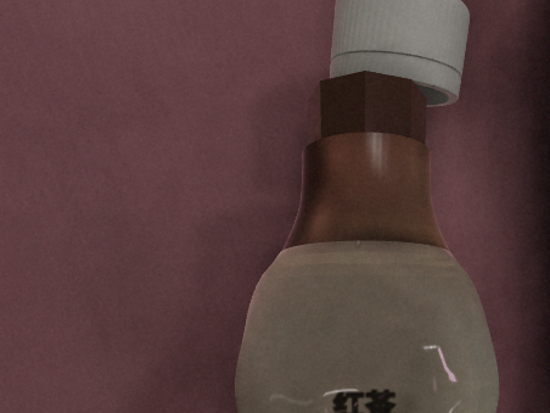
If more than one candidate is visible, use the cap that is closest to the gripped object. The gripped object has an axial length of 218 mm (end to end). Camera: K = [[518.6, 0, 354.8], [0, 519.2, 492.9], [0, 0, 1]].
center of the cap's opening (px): (393, 93)
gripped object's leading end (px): (366, 100)
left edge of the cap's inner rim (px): (337, 85)
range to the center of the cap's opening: 15.8 cm
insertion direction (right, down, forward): [0.11, -0.87, -0.48]
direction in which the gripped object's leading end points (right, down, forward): [0.00, -0.96, -0.28]
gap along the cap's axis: 4.5 mm
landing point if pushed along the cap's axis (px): (369, 73)

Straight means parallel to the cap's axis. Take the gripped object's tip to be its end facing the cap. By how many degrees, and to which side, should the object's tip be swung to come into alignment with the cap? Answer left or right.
6 degrees, right

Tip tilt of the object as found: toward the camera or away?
As found, the tip is tilted 12° away from the camera.

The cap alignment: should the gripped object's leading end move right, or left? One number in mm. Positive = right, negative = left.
5.9

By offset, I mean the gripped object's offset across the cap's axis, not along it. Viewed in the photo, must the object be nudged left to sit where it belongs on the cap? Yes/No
No

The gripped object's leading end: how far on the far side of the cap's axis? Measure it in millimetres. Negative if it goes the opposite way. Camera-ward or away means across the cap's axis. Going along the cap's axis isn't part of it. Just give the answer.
-16.8
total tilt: 14°
